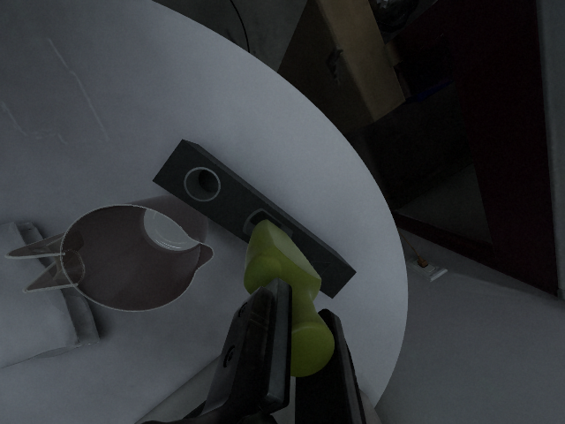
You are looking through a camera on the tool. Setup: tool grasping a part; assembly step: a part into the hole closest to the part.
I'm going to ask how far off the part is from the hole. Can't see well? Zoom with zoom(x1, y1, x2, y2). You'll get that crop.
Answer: zoom(120, 110, 400, 390)
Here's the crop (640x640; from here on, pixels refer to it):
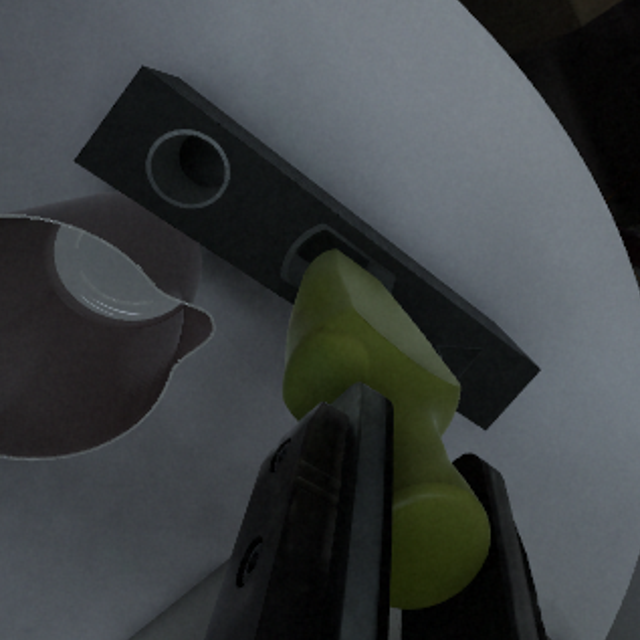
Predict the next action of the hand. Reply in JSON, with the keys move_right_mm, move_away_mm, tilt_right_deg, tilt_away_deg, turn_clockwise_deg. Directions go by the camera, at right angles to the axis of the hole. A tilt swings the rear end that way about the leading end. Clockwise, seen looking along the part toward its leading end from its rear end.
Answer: {"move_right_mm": 0.0, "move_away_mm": -3.7, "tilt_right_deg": 0, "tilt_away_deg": 3, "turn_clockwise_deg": 0}
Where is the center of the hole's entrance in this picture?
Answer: (339, 276)
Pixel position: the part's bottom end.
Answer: (342, 285)
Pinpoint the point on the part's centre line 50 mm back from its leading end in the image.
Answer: (358, 339)
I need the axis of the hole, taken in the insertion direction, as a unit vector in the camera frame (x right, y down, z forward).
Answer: [-0.18, -0.26, 0.95]
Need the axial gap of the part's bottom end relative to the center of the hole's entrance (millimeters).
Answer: 1.2 mm
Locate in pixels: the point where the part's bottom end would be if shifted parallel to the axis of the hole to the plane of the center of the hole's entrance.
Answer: (341, 284)
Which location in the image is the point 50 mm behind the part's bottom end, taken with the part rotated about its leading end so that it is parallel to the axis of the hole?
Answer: (360, 347)
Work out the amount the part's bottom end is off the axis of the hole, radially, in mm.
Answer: 3.7 mm
